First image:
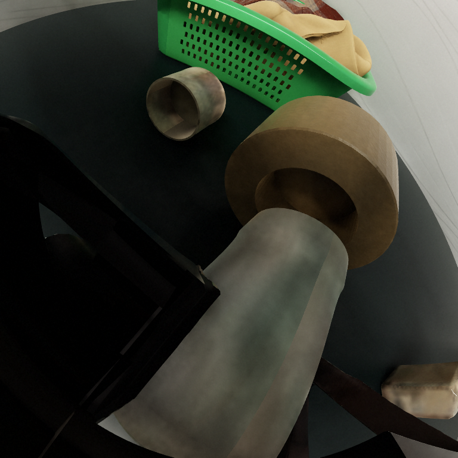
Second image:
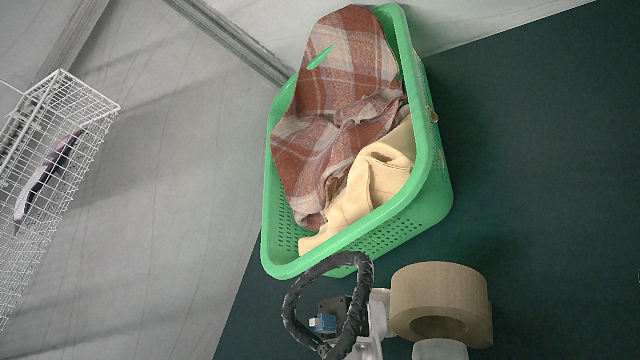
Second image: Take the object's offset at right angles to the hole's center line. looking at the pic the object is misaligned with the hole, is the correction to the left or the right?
to the left
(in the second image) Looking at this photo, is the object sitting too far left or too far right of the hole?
It's sitting too far right.
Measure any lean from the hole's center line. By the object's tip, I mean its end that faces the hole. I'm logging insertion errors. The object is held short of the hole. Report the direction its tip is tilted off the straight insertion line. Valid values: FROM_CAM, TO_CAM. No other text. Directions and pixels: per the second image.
TO_CAM
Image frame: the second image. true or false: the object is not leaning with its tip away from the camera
true
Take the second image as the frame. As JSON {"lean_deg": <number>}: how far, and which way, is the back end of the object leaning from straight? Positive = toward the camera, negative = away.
{"lean_deg": -4}
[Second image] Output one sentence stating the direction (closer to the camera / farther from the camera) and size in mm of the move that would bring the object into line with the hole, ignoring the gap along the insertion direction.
Move it 3 mm farther from the camera.
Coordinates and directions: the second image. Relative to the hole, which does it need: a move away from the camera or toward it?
away
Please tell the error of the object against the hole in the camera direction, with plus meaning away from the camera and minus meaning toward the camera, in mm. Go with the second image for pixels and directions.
-3 mm
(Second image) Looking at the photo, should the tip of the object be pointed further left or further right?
It should be pointed further right.
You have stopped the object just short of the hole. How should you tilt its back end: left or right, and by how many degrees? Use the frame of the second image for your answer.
Left, 2°
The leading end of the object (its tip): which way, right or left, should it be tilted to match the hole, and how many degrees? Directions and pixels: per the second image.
Right, 2°
